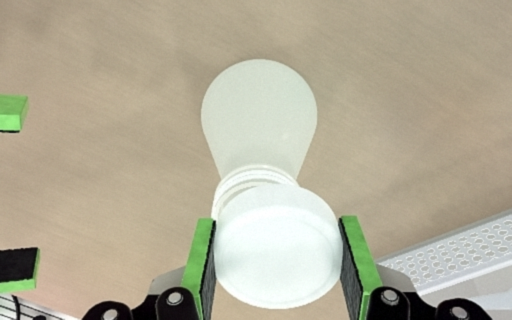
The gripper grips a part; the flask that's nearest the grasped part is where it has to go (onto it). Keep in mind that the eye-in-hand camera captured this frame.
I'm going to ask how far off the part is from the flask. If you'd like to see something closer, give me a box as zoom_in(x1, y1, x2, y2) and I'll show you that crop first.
zoom_in(150, 110, 360, 320)
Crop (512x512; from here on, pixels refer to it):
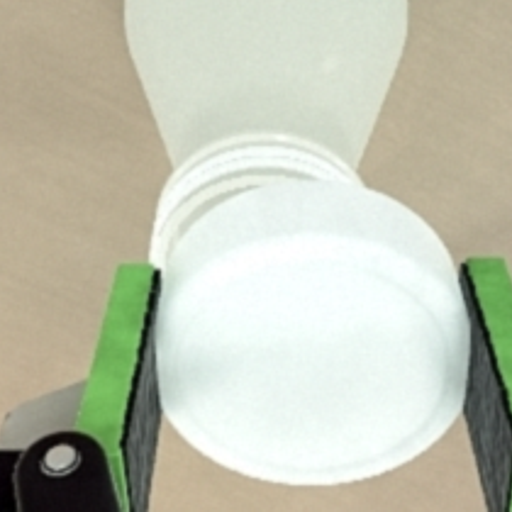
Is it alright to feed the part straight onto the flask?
Not yet. Move the part 8.1 mm left and 6.1 mm away from the camera. Then slide it straight on.
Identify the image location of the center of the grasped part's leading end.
[308, 303]
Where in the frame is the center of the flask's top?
[265, 272]
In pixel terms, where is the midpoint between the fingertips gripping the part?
[308, 304]
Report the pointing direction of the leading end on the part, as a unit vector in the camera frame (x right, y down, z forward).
[0.02, -0.46, 0.89]
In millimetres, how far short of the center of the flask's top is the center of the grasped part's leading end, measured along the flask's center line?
18.6 mm
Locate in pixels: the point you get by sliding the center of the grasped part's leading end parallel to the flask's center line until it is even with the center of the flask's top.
[304, 246]
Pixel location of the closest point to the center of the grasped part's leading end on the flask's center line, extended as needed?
[265, 331]
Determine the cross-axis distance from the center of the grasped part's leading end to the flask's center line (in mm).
10.1 mm
